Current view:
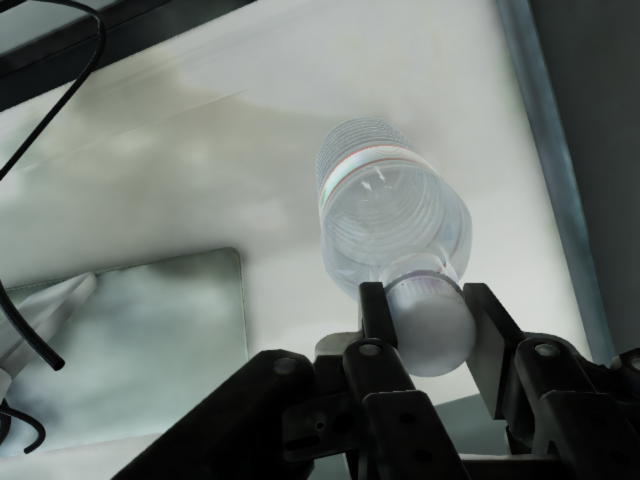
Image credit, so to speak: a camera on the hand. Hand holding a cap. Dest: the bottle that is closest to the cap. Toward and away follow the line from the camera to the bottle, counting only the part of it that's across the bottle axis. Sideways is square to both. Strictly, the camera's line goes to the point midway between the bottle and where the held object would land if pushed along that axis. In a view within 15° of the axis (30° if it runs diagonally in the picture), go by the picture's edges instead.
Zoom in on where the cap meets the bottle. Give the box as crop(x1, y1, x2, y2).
crop(330, 190, 510, 370)
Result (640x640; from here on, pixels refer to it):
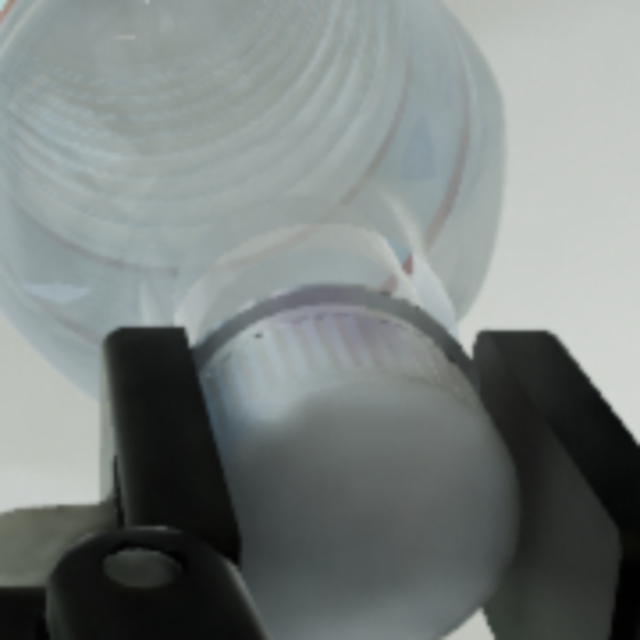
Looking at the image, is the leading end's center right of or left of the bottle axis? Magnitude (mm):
1.8 mm left
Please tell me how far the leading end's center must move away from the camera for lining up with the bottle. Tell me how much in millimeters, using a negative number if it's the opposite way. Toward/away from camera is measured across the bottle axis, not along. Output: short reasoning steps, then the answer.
Leading end at x=320, y=432, bottle at x=312, y=360
Gap along the axis ≈ 15.5 mm
Pushed straight on, it lands at x=287, y=353
Its miss has a component of 15.8 px closer to the camera
Scale that way ≈ 9.89 px/mm
Offset = 15.8 / 9.89 = 1.6 mm
=> 1.6
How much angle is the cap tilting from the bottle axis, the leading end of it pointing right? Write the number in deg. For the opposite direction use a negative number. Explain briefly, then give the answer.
Leading end at x=320, y=432
10 mm back along its center line: x=342, y=488
If it were straight, that would be at x=344, y=492
The difference has a component of 0.7 px left
At about 12.8 px/mm, that's 0.7 / 12.8 = 0.1 mm
Its back end leans asin(0.1 / 10) = 1° that way, so its leading end points right
=> 1
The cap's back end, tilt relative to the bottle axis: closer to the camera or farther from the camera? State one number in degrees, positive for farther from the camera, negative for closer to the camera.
-2
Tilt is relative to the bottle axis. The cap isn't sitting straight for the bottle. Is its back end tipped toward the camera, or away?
Toward
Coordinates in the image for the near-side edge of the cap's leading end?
x=261, y=293
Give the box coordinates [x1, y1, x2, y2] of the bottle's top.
[190, 247, 433, 468]
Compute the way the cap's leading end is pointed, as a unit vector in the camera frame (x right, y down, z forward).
[-0.01, -0.32, 0.95]
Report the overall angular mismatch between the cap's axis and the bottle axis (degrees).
2
